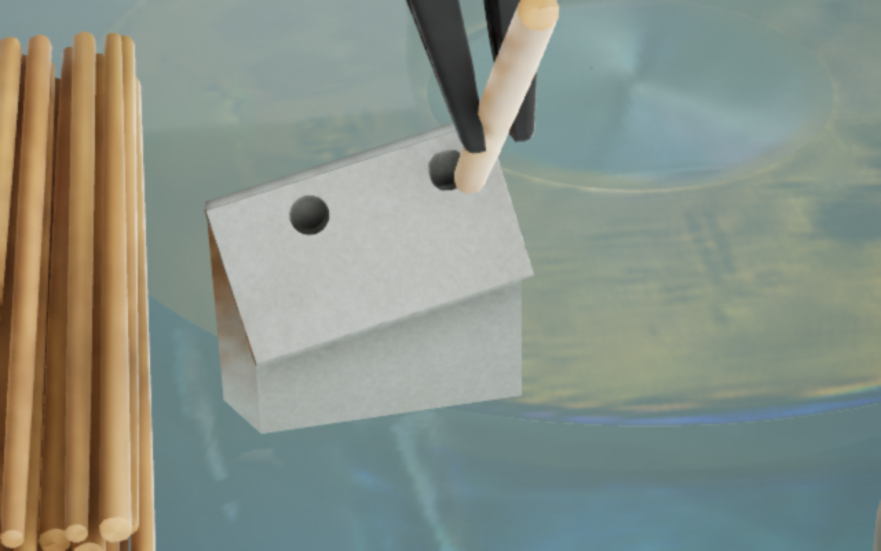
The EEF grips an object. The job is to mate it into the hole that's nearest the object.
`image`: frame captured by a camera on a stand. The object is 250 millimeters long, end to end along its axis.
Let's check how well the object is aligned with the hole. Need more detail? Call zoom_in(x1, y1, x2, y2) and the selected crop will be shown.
zoom_in(380, 90, 520, 230)
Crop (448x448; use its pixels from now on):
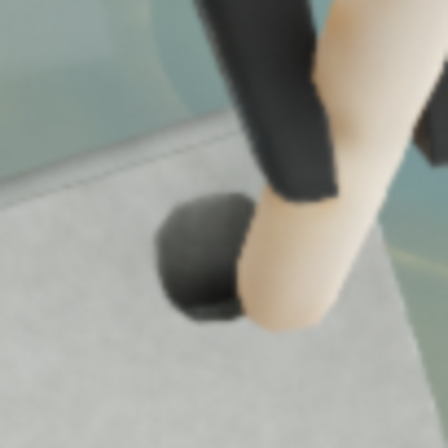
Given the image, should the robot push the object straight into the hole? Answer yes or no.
No. Swing the object's back end 4° to the right and 9° toward the bottom of the picture, pivoting on its leading end. Shift the object 3 mm to the left. Then guide it straight in.
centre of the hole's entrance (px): [219, 258]
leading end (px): [285, 284]
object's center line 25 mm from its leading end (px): [297, 254]
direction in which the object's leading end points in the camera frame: [-0.02, 0.04, 1.00]
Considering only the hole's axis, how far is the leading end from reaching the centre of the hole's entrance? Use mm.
Hard to tell from nearly end-on: roughly 0 to 55 mm. A look from the side would settle it.
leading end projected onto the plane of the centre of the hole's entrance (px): [262, 267]
